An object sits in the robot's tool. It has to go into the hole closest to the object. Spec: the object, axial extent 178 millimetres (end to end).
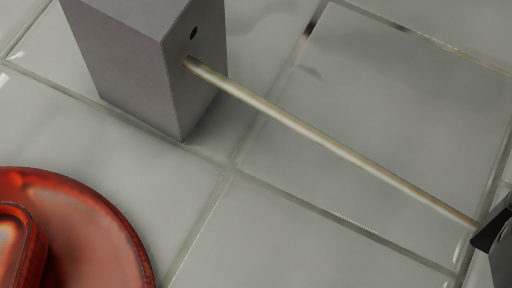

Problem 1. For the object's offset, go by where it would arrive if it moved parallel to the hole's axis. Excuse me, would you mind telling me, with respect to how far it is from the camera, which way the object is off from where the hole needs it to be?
Too near the camera
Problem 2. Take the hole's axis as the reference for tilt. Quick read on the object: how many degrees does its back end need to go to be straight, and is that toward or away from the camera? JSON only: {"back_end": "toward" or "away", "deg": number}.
{"back_end": "toward", "deg": 4}
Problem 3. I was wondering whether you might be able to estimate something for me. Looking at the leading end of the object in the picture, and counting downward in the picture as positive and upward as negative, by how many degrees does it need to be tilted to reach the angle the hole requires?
+2°
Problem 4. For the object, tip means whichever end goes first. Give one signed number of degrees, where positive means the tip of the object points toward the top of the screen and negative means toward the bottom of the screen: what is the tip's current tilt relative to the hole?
2
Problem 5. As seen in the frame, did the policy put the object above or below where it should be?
Below
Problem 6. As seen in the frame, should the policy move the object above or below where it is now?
Above
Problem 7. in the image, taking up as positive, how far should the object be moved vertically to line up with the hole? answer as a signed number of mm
+9.7 mm
